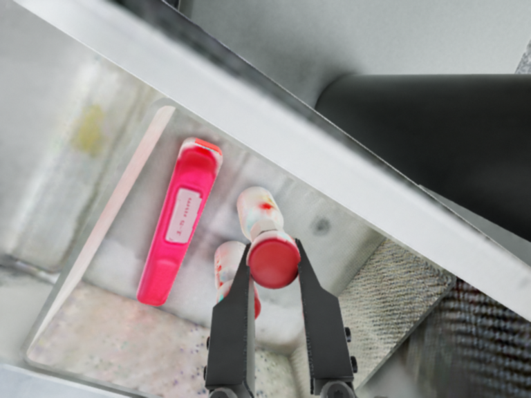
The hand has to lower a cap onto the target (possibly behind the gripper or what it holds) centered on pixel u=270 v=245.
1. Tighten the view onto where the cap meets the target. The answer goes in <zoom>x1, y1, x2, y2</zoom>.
<zoom>240, 200, 340, 300</zoom>
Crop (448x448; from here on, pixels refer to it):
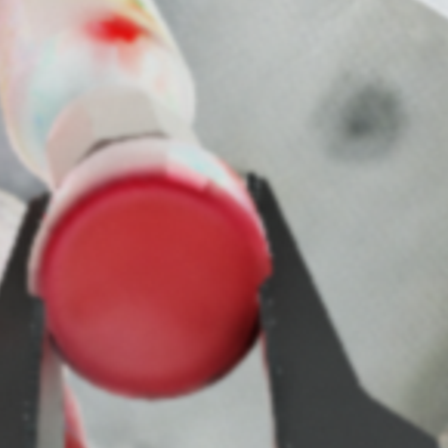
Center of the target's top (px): (136, 204)
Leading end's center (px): (153, 246)
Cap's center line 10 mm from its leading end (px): (150, 277)
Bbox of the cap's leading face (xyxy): [42, 137, 265, 354]
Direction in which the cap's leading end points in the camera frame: [0.05, -0.12, 0.99]
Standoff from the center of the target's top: 8 mm
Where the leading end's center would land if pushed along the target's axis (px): (139, 206)
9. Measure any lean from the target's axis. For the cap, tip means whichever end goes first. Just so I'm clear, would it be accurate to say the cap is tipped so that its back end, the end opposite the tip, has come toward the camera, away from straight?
Yes
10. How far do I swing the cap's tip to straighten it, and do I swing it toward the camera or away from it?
18°, toward the camera
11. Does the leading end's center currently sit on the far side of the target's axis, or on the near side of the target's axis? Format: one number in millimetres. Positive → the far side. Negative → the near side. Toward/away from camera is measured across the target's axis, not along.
0
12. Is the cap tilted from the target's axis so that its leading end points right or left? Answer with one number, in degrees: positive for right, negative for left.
+7
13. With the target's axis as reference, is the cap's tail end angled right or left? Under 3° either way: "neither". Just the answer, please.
Left
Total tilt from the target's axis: 19°
